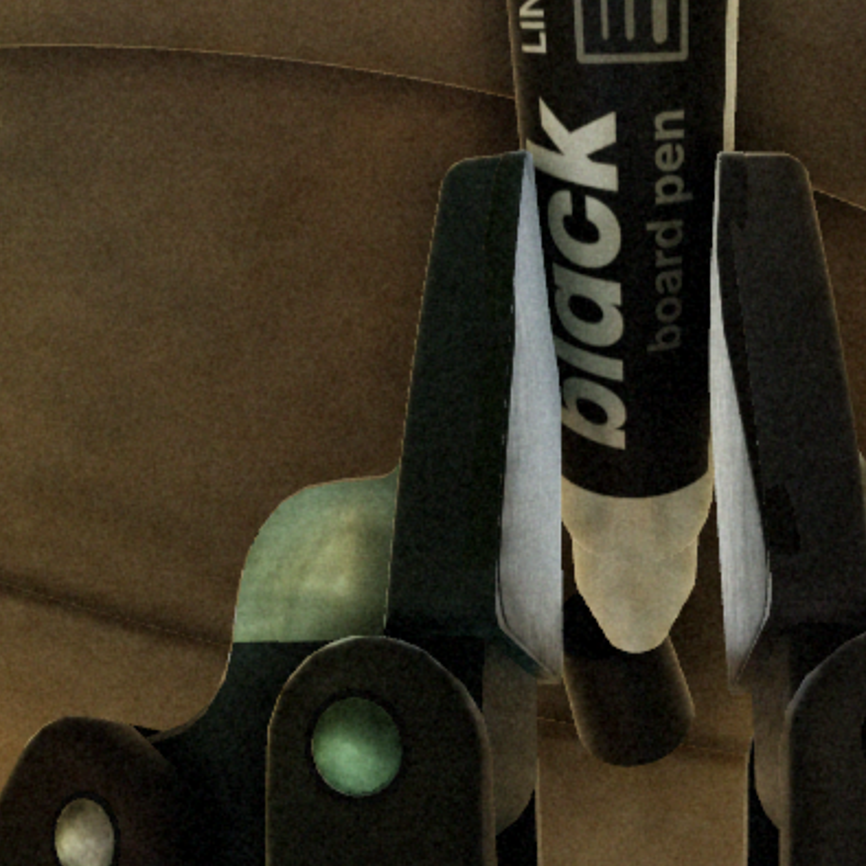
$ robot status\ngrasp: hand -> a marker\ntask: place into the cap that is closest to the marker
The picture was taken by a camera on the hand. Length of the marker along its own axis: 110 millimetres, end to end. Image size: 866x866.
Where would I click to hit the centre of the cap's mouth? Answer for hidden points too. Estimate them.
[604, 620]
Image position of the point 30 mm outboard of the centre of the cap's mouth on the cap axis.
[550, 443]
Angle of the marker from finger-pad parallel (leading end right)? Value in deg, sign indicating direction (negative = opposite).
-1
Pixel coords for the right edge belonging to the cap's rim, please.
[655, 605]
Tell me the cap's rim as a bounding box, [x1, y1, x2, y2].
[553, 582, 656, 660]
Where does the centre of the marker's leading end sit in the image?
[636, 628]
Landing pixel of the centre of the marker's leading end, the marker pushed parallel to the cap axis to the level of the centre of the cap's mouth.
[641, 649]
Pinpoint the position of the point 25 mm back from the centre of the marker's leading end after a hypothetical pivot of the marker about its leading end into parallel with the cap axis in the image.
[593, 473]
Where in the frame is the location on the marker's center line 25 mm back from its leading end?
[633, 473]
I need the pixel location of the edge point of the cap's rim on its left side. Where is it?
[554, 634]
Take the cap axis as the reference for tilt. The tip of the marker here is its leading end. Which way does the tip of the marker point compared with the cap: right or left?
Left
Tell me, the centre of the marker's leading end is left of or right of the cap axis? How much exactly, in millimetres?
3.7 mm right
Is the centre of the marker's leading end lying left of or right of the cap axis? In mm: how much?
3.7 mm right
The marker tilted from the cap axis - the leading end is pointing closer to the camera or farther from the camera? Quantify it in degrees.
3° farther
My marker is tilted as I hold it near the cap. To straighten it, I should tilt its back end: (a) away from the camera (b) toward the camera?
a
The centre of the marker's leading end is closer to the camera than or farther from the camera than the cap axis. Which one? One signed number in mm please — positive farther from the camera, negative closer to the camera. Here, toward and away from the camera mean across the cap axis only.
-7.3
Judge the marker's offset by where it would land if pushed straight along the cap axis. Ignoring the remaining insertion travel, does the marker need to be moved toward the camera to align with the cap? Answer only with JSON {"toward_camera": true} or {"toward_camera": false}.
{"toward_camera": false}
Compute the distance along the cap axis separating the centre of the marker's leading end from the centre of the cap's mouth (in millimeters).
4.3
